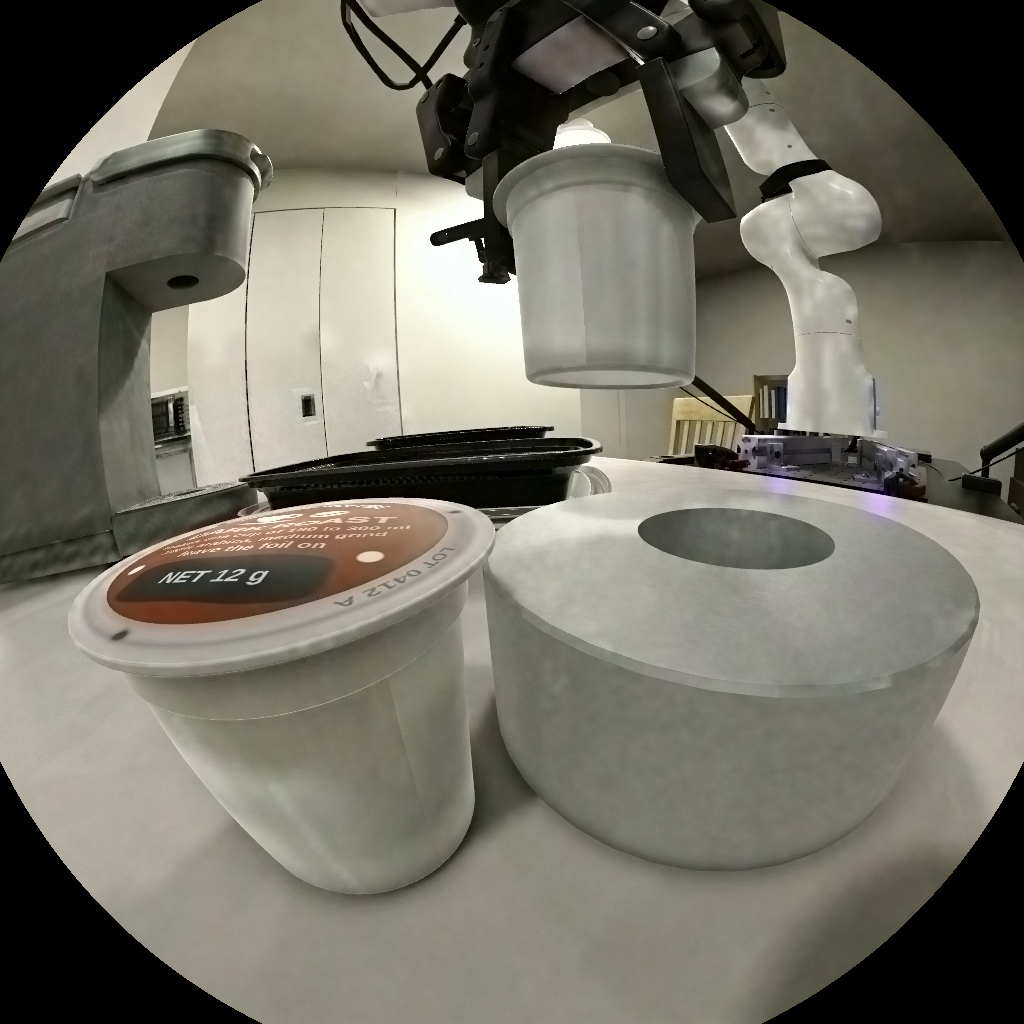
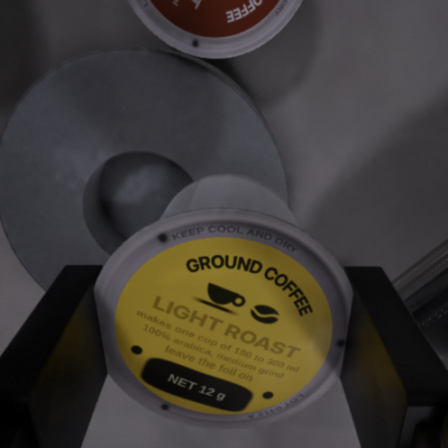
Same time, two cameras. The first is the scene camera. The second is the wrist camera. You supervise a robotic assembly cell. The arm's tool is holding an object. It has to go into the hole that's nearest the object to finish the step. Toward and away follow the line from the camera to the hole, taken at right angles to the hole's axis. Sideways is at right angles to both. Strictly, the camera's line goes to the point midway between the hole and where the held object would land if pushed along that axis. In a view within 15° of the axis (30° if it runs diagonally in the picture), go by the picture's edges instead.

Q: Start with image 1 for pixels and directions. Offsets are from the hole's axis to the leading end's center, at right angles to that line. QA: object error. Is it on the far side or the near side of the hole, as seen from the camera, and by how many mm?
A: Far side, 9.9 mm

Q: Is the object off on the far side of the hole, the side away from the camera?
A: Yes

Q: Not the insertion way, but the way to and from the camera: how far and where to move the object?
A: 9.9 mm closer to the camera

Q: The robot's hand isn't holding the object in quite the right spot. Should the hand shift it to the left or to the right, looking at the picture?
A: It should shift it to the right.

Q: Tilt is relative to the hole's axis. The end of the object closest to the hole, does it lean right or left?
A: It leans left.

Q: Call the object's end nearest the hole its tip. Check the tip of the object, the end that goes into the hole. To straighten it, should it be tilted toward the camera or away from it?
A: Away from it
